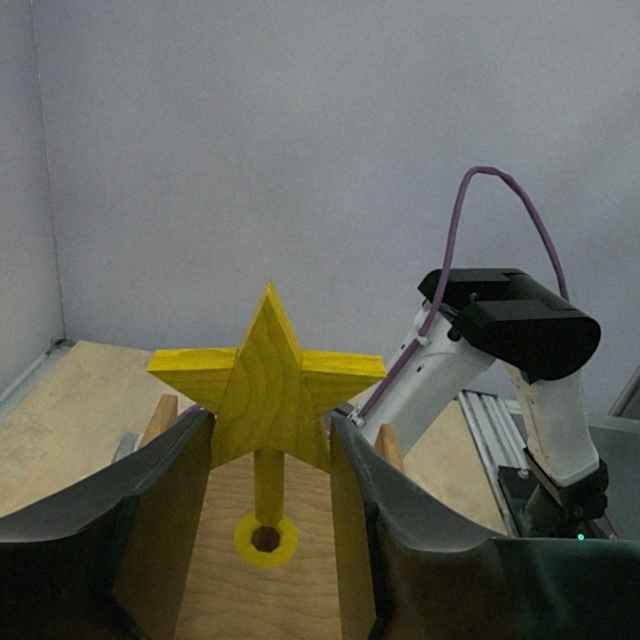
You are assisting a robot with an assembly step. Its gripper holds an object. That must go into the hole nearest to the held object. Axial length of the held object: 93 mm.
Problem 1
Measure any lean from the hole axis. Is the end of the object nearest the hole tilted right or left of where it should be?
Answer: right
